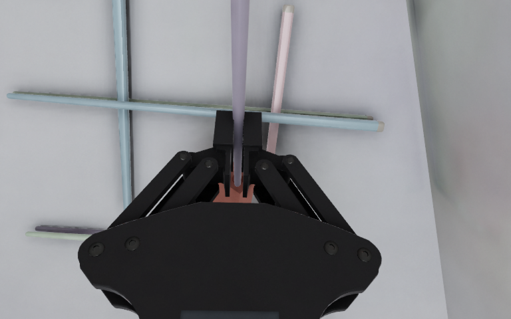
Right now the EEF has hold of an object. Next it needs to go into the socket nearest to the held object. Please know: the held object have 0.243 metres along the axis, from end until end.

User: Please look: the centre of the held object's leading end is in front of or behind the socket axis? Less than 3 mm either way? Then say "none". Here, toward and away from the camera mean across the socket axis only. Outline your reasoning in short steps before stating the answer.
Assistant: Leading end at (237,184), socket at (237,178)
Gap along the axis ≈ 2.1 mm
Pushed straight in, it lands at (237,187)
Its miss has a component of 8.1 px toward the viewer
Scale that way ≈ 1.49 px/mm
Offset = 8.1 / 1.49 = 5.4 mm
=> In front

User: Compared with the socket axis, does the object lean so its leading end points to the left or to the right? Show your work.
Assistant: Leading end at (237,184)
50 mm back along its center line: (238,117)
If it were straight, that would be at (246,117)
The difference has a component of 7.5 px to the left
At about 2.38 px/mm, that's 7.5 / 2.38 = 3.2 mm
Its back end leans asin(3.2 / 50) = 4° that way, so its leading end points to the right
=> Right

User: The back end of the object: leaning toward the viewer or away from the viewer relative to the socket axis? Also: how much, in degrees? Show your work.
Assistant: Leading end at (237,184)
50 mm back along its center line: (238,117)
If it were straight, that would be at (246,117)
The difference has a component of 0.6 px toward the viewer
At about 1.64 px/mm, that's 0.6 / 1.64 = 0.4 mm
Its back end leans asin(0.4 / 50) = 0° that way
=> 0°
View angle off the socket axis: 36°
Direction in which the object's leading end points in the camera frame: [-0.05, 0.63, 0.78]
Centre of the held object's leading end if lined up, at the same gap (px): (238,176)
